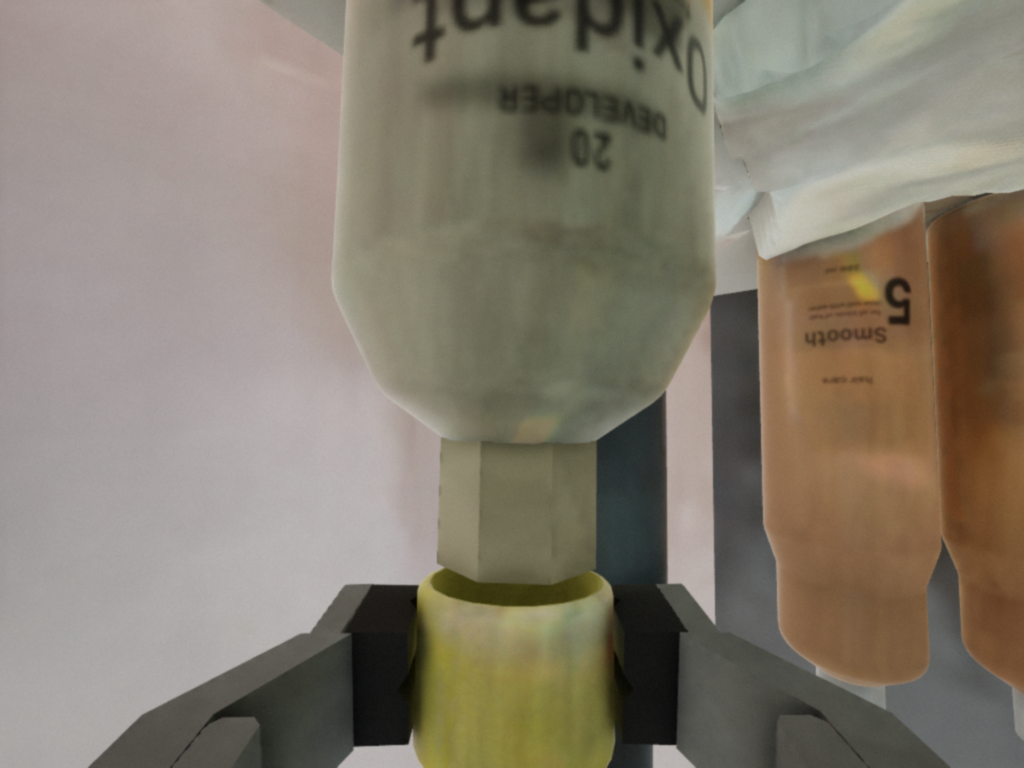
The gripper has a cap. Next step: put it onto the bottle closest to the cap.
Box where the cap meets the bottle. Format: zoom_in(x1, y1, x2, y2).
zoom_in(310, 448, 630, 768)
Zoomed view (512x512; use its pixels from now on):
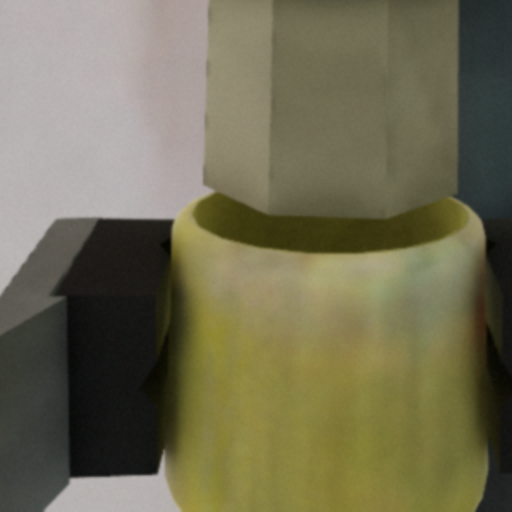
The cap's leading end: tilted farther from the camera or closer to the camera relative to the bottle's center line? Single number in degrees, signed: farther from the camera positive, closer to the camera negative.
5.0
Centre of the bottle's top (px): (331, 173)
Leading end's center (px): (328, 208)
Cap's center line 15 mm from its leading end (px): (327, 355)
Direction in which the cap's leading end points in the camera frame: [0.01, -0.99, 0.16]
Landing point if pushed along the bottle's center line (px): (329, 173)
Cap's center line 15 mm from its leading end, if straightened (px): (326, 349)
